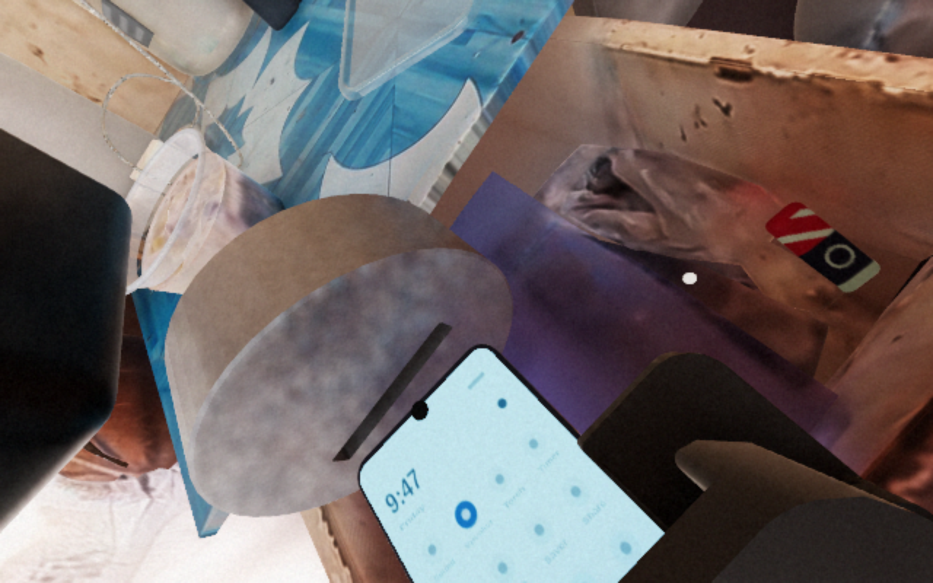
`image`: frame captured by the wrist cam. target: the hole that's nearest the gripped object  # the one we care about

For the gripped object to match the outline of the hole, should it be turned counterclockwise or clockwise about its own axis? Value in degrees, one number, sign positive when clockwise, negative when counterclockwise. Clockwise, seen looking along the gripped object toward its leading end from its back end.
-8
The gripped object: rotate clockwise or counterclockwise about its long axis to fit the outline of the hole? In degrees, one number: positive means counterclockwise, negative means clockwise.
8
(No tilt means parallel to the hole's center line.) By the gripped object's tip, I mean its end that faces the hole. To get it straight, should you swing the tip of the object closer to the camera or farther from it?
farther
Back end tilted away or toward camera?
away
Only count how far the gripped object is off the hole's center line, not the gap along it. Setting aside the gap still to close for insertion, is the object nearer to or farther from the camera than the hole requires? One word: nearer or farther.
nearer
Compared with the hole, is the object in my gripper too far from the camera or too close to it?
It's too close to the camera.
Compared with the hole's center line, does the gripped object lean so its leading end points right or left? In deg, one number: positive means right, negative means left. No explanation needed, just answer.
0
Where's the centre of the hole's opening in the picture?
[392, 394]
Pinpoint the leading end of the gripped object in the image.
[420, 404]
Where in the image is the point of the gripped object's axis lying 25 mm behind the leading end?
[459, 458]
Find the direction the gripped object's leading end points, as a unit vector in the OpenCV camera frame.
[-0.62, -0.59, 0.51]
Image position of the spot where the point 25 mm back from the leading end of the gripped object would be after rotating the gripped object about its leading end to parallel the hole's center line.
[459, 456]
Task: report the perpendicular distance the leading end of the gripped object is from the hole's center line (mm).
7
